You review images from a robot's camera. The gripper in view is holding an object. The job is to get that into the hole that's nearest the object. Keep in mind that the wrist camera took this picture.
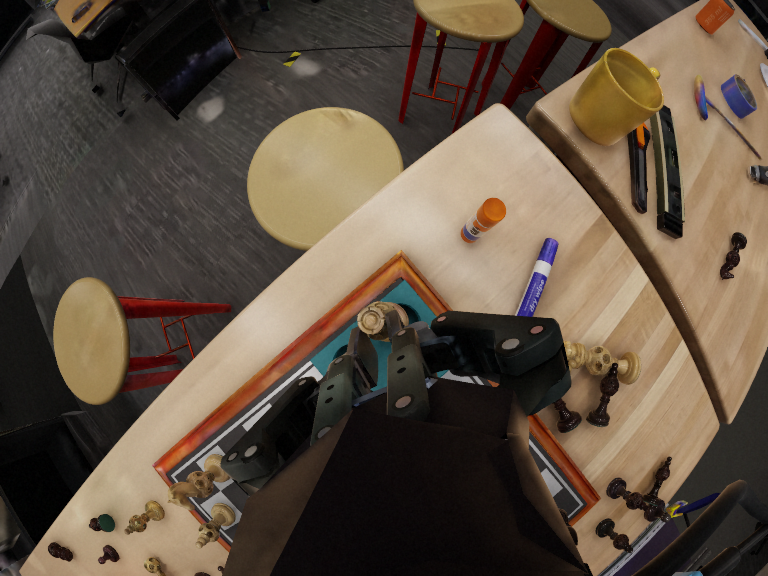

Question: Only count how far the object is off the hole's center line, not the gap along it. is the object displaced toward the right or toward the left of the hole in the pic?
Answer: toward the left
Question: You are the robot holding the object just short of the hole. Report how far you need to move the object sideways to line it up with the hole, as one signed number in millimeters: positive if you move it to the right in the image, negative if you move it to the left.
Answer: +9 mm
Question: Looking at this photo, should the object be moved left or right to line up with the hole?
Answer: It should be moved right.
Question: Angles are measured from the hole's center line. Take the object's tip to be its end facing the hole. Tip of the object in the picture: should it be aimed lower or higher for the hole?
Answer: higher
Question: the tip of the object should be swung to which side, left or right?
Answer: left
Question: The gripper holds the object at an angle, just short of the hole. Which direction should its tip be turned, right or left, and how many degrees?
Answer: Left, 9 degrees
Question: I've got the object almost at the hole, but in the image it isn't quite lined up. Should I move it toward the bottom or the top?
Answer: bottom
